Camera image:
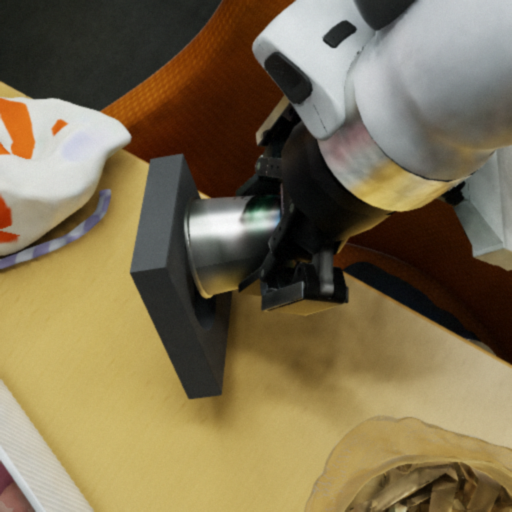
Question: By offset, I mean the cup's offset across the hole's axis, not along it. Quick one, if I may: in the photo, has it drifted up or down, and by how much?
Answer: Up, 20.9 mm
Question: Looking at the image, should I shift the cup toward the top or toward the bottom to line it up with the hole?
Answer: Shift it toward the bottom of the image.
